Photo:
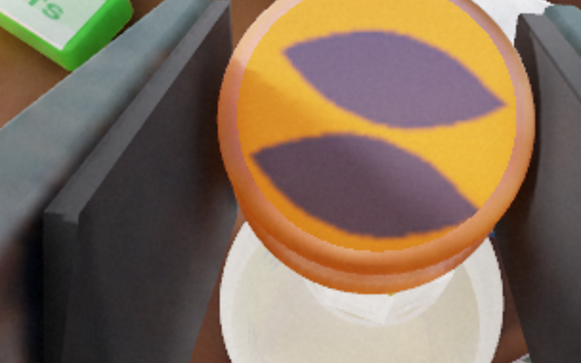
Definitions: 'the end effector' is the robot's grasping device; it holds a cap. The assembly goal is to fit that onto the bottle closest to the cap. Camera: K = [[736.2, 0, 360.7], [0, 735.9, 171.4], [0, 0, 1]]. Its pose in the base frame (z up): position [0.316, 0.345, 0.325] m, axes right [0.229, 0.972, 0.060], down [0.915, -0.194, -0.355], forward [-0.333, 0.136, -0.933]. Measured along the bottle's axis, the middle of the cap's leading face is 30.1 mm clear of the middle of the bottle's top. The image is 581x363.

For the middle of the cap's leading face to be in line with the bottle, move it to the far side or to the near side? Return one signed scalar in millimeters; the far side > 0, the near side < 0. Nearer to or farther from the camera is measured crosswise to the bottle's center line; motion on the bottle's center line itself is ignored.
3
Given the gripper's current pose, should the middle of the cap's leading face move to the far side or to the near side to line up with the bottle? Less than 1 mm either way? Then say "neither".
far side
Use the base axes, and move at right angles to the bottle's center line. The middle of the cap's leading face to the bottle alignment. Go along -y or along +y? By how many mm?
+y, 5 mm
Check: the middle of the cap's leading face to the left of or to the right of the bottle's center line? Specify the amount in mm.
left, 4 mm
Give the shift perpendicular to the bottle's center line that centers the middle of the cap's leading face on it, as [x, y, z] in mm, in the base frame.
[-0.5, 4.6, 0.0]
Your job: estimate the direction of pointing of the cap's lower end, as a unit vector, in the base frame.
[-0.16, 0.08, -0.98]
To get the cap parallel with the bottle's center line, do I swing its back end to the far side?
yes
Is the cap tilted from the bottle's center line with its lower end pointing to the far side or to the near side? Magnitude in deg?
far side, 10°
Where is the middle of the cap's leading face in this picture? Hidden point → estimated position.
(371, 155)
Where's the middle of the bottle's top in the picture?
(384, 217)
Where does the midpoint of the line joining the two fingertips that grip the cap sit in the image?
(371, 116)
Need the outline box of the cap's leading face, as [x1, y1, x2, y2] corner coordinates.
[233, 25, 508, 294]
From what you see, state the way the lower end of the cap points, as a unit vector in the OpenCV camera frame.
[-0.02, 0.19, 0.98]
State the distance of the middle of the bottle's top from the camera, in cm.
12.0 cm
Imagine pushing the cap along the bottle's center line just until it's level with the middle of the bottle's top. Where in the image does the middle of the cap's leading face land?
(357, 225)
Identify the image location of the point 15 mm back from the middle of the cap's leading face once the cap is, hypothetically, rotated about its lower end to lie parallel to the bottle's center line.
(381, 100)
